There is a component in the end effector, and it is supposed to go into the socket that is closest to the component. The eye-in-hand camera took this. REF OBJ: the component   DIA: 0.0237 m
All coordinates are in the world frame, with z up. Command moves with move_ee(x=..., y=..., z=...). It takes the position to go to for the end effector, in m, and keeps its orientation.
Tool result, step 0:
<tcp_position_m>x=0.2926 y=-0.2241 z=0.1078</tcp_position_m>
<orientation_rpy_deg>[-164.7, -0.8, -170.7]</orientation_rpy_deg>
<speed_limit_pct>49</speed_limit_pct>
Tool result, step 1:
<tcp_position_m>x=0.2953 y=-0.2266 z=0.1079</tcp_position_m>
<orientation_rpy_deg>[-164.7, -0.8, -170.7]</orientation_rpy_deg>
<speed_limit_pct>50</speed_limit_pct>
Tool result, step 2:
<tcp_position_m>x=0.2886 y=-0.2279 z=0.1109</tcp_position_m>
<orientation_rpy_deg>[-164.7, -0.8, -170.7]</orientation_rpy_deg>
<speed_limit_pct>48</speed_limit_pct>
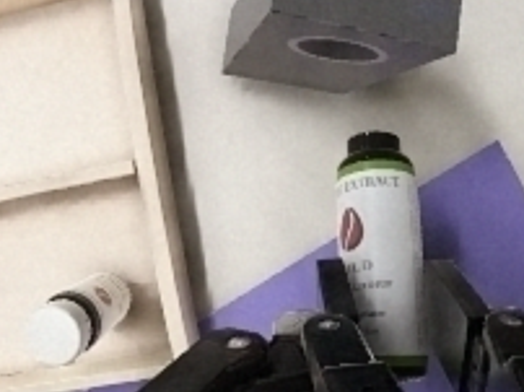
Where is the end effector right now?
x=0.2886 y=-0.2279 z=0.1109

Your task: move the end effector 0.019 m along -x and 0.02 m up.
move_ee(x=0.2696, y=-0.2279, z=0.1309)
